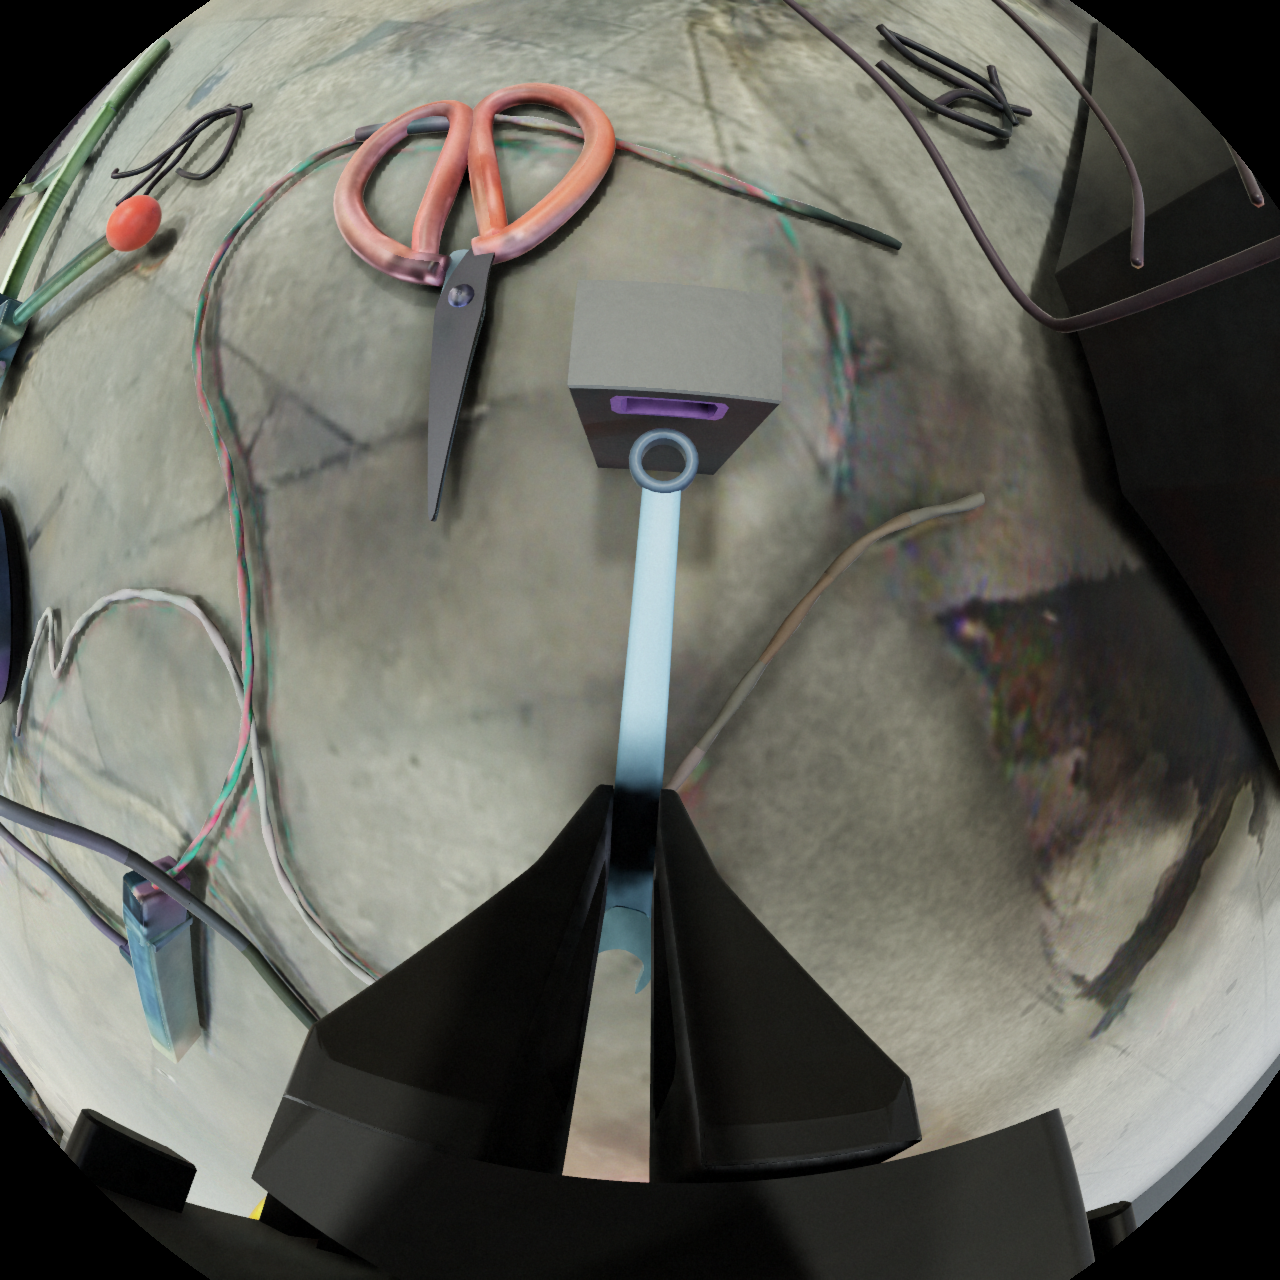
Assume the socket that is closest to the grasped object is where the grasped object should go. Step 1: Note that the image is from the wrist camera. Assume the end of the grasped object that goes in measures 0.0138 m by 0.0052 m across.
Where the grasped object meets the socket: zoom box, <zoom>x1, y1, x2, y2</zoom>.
<zoom>550, 340, 870, 660</zoom>
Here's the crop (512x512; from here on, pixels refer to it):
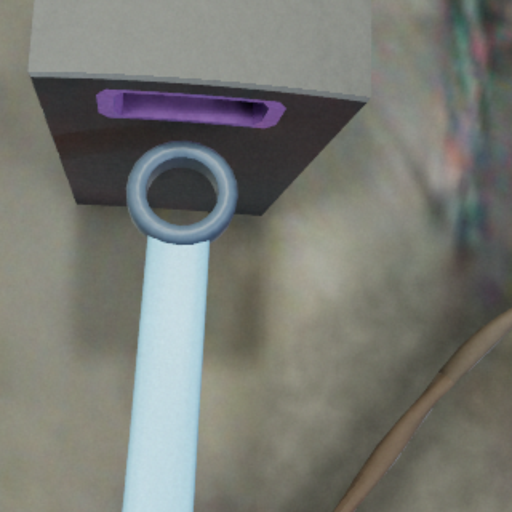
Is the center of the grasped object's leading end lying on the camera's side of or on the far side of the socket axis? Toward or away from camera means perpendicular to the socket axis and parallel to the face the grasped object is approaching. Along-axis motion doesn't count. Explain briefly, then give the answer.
Leading end at (185, 144), socket at (189, 108)
Gap along the axis ≈ 3.2 mm
Pushed straight in, it lands at (186, 121)
Its miss has a component of 12.4 px away from the camera
Scale that way ≈ 2.25 px/mm
Offset = 12.4 / 2.25 = 5.5 mm
Final answer: Far side
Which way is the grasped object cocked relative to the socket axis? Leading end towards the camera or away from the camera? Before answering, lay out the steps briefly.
If it were straight, the grasped object would be seen about 75° from end-on
It's seen about 69° from end-on
Its tail end leans 75 - 69 = 6° towards the camera, so its leading end points away from the camera
Final answer: Away
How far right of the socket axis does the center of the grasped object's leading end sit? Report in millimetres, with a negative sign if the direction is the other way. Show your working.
Leading end at (185, 144), socket at (189, 108)
Gap along the axis ≈ 3.2 mm
Pushed straight in, it lands at (186, 121)
Its miss has a component of 2.2 px left
Scale that way ≈ 8.09 px/mm
Offset = 2.2 / 8.09 = 0.3 mm
Final answer: -0.3
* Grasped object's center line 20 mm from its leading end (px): (174, 296)
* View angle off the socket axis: 73°
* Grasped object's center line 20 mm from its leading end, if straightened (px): (177, 299)
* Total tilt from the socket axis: 6°
